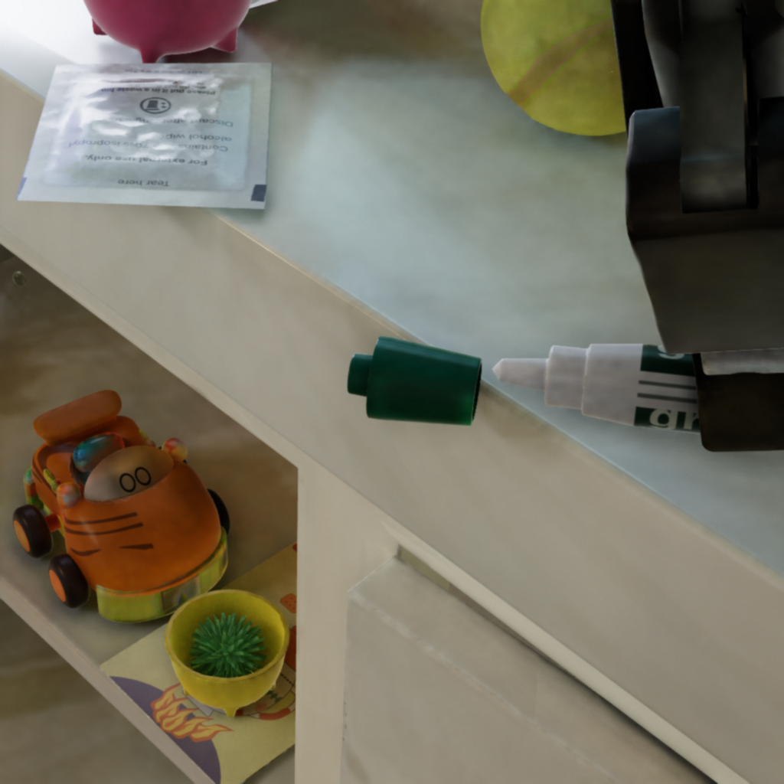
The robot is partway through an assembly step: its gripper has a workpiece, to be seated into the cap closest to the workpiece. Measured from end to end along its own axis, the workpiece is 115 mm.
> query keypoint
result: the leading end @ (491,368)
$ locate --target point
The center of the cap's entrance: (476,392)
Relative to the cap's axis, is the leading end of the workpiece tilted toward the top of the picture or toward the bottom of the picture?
down

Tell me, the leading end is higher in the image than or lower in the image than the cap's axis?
higher

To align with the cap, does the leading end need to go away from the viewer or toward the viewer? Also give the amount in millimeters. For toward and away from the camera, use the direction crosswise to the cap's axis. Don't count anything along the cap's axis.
Can't tell exactly from this view: probably between 2.0 mm toward and 13.0 mm away. A closer look or another angle would help.

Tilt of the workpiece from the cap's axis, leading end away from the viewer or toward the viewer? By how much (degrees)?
away, 2°
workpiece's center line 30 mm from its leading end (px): (633,384)
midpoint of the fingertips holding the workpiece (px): (755,406)
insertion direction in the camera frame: [-0.98, -0.15, 0.12]
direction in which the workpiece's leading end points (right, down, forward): [-0.98, -0.11, 0.15]
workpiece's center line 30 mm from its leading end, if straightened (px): (632,390)
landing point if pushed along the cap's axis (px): (478,366)
